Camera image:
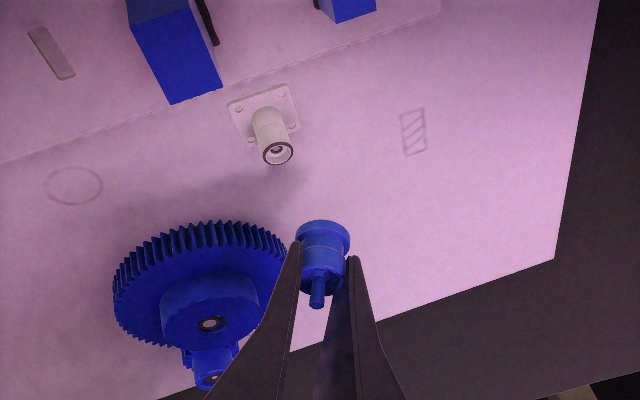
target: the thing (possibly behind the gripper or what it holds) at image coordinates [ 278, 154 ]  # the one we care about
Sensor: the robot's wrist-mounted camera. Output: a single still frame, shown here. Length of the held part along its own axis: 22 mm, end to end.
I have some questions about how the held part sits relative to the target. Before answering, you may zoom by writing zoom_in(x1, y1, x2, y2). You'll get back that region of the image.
zoom_in(200, 140, 420, 360)
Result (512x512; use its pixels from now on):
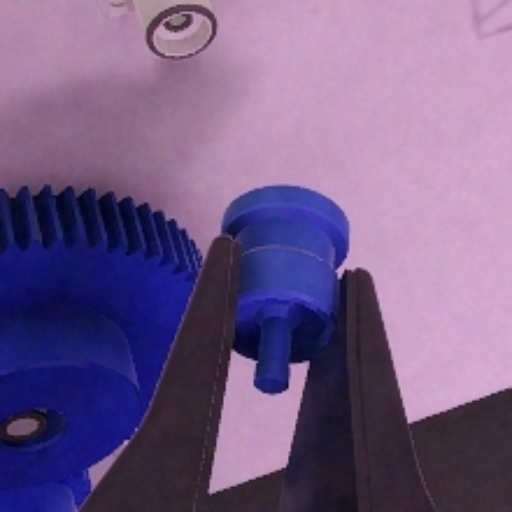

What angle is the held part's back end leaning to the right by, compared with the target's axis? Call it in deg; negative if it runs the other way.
-19

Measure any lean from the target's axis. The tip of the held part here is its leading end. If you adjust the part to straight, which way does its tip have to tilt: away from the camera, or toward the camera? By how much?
Toward the camera, 7 degrees

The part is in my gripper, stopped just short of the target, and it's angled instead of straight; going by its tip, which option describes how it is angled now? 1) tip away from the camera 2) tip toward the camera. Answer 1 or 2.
1

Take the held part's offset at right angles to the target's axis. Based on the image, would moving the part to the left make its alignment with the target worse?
No

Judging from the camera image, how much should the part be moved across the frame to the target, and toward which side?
4.0 mm toward the left

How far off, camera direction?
17.3 mm too far from the camera.

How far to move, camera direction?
17.3 mm toward the camera.
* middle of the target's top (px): [182, 34]
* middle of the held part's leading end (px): [286, 224]
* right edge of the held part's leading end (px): [349, 218]
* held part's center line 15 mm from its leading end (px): [276, 329]
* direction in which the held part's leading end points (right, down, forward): [0.07, -0.72, 0.69]
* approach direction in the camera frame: [-0.27, -0.73, 0.63]
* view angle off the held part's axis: 50 deg
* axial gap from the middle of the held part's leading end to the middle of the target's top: 1.73 cm
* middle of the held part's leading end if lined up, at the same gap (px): [220, 146]
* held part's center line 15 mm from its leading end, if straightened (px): [323, 329]
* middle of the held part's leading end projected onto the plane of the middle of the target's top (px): [247, 116]
